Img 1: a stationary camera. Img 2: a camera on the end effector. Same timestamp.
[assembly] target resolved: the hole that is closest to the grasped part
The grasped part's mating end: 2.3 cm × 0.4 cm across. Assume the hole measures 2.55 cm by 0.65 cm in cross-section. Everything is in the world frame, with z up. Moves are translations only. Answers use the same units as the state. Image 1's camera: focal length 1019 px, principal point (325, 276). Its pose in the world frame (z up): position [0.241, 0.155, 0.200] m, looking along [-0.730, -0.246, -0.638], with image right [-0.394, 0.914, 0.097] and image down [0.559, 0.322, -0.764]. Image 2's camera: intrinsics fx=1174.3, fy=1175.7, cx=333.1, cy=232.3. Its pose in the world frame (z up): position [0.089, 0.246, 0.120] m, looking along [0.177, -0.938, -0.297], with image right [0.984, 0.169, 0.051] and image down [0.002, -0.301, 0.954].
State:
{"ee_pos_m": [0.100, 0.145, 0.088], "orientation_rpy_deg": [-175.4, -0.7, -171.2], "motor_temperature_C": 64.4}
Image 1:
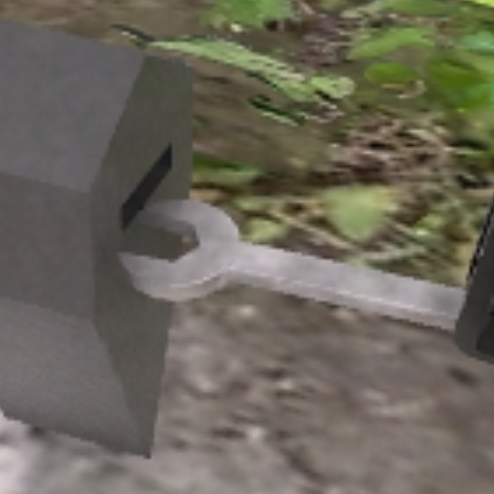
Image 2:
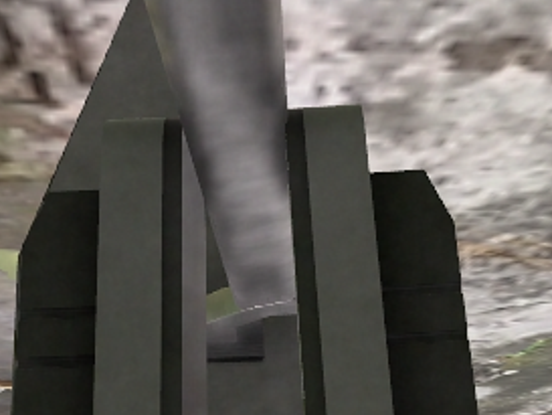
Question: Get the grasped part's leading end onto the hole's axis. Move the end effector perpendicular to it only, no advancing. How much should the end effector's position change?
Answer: [-0.014, -0.002, 0.002]
